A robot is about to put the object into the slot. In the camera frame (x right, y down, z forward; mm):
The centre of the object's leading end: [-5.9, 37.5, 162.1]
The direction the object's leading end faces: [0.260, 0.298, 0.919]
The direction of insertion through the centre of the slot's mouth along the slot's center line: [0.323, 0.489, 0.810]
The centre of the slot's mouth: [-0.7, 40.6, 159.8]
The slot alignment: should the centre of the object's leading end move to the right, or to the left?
right

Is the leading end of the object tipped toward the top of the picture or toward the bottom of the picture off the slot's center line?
up

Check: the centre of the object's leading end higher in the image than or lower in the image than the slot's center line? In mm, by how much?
higher, 3.8 mm

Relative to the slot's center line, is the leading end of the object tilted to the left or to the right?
left
